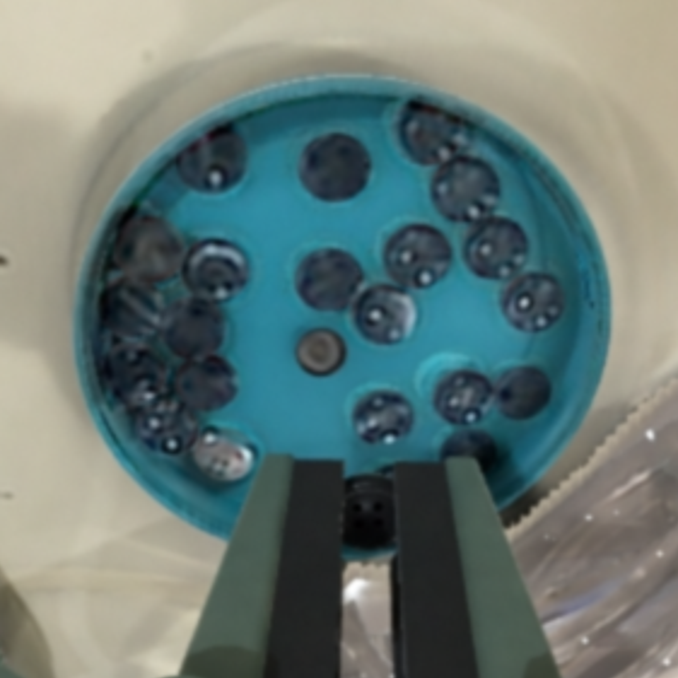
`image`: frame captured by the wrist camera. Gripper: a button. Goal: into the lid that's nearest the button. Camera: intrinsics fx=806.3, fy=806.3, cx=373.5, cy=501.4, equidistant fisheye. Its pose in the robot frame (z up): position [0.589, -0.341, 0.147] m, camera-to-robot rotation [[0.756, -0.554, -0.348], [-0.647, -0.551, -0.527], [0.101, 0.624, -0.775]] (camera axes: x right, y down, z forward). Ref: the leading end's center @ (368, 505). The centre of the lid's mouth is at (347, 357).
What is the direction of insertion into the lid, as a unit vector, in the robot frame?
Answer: [0.00, 0.00, -1.00]
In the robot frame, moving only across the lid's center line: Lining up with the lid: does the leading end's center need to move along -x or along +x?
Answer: +x
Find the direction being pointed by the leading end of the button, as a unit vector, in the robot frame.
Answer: [0.02, -0.12, -0.99]
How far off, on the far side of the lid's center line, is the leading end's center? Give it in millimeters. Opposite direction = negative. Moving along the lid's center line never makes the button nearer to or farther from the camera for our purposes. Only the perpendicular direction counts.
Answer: 7
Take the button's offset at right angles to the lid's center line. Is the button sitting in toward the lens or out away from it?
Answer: out
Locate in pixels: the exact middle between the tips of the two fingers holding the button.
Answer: (368, 527)
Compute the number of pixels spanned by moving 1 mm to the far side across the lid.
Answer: 4.7
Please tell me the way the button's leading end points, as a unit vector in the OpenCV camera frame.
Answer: [0.00, -0.56, 0.83]
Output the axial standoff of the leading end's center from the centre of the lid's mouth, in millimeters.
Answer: 35
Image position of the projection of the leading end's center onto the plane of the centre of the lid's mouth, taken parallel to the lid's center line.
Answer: (350, 388)
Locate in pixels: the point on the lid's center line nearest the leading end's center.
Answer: (365, 471)
